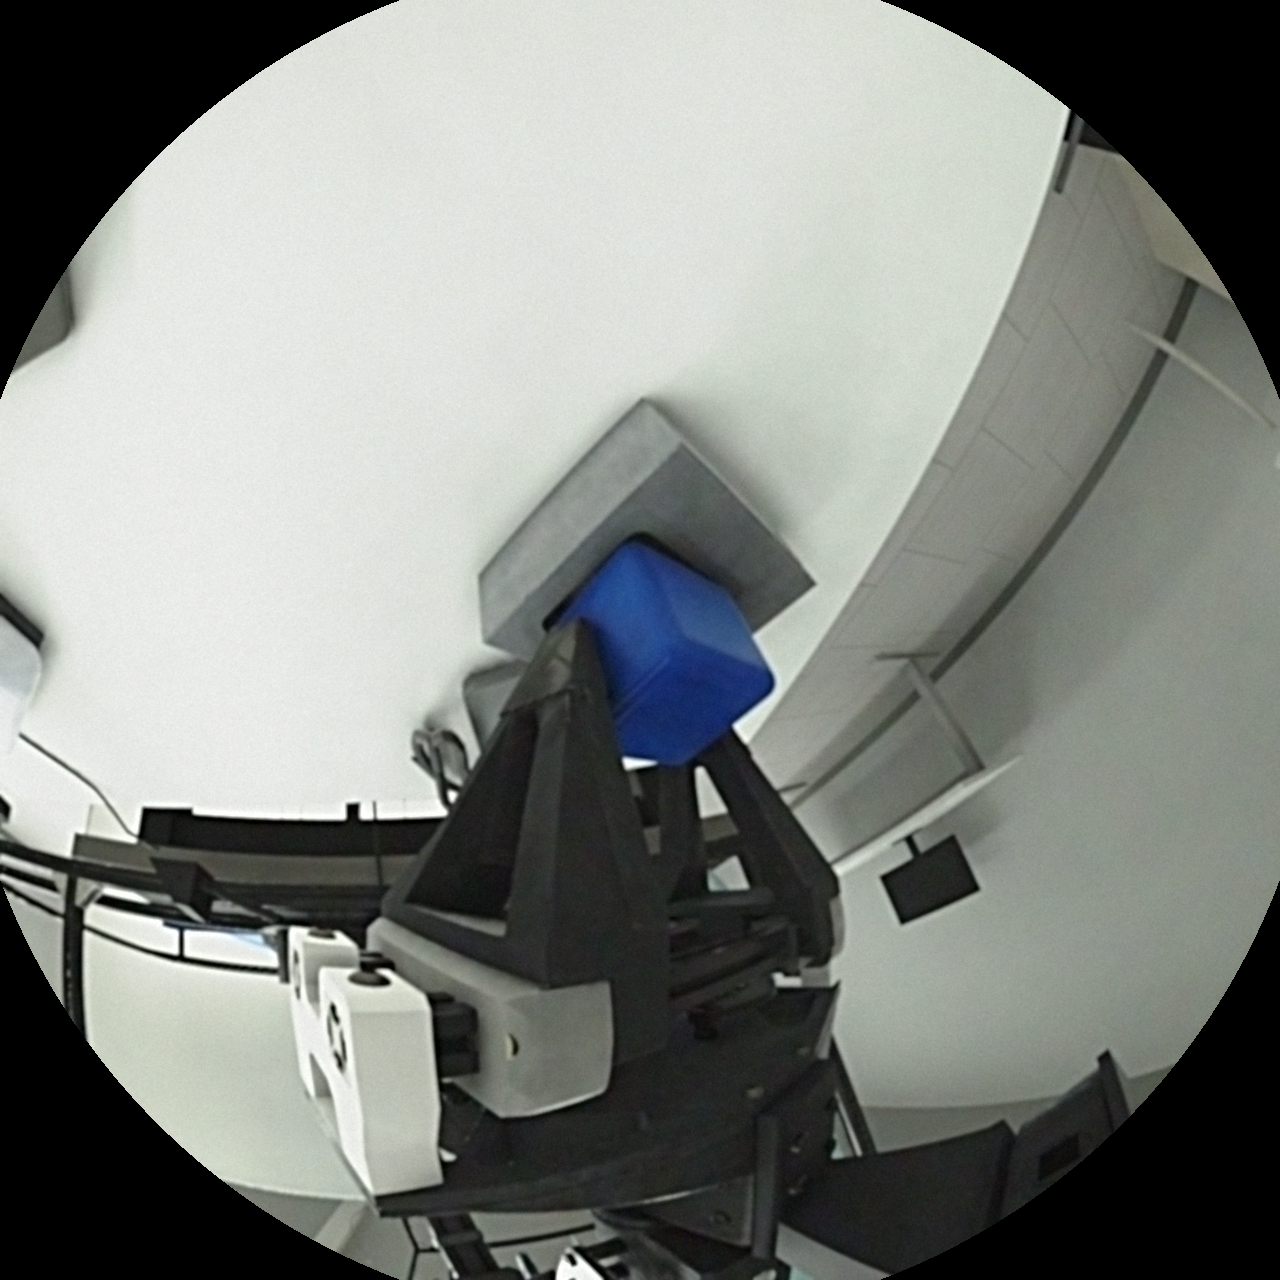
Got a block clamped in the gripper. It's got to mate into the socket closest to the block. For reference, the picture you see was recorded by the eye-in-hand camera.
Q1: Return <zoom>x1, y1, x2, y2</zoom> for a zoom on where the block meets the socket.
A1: <zoom>480, 480, 790, 790</zoom>
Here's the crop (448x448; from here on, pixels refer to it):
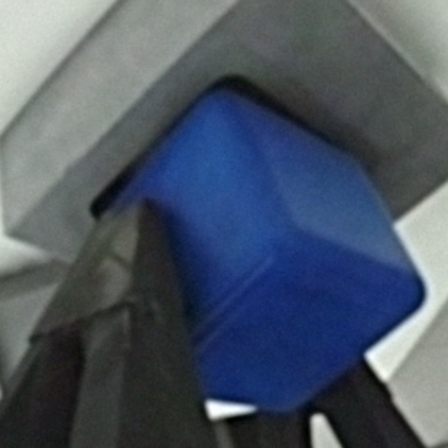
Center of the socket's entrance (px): [225, 185]
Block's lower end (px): [225, 187]
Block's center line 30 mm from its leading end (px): [272, 307]
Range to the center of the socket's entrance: 13.7 cm
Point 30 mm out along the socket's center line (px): [272, 305]
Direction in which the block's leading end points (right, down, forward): [-0.27, -0.73, 0.63]

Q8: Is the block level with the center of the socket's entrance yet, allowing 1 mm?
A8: Yes
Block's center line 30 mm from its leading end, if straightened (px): [273, 308]
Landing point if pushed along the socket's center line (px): [224, 185]

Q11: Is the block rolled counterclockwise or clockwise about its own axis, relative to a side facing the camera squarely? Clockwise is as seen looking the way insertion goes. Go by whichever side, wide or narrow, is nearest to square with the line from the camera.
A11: Counterclockwise

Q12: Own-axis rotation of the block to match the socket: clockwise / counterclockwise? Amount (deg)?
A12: Clockwise, 6°

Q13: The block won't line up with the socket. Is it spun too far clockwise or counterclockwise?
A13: It's spun 6° too far counterclockwise.

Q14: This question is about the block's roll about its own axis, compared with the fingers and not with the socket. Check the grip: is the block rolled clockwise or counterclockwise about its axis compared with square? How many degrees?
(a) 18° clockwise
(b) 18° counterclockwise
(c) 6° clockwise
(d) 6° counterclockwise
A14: d

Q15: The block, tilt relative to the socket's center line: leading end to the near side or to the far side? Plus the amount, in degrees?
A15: Far side, 1°
